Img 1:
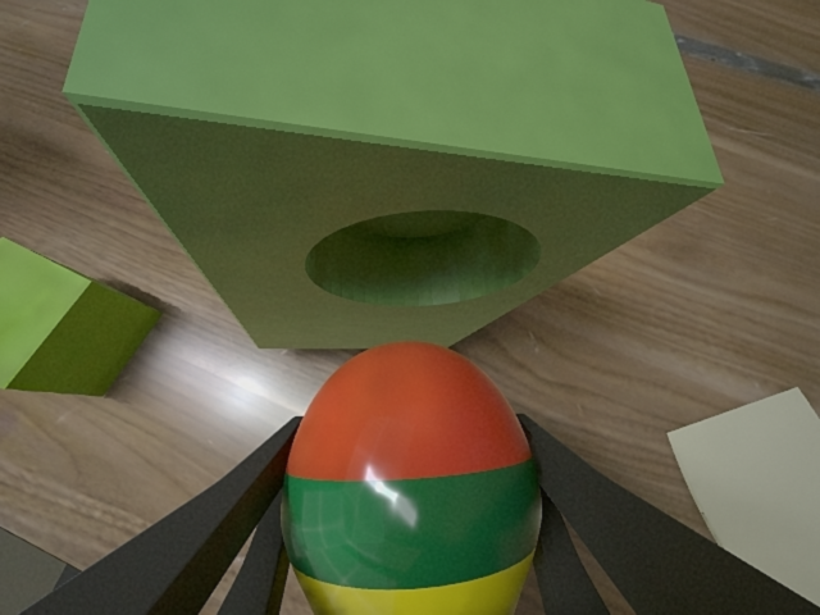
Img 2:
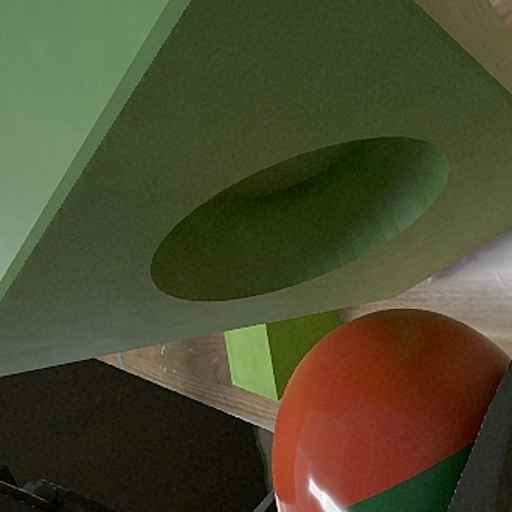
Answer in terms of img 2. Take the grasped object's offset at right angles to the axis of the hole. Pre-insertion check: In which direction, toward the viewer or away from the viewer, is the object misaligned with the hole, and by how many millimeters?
Away from the viewer, 6.9 mm

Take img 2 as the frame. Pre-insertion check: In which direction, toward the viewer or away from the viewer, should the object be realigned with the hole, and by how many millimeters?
Toward the viewer, 6.9 mm

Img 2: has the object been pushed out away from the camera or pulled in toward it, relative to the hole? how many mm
pushed out away from the camera, 6.9 mm
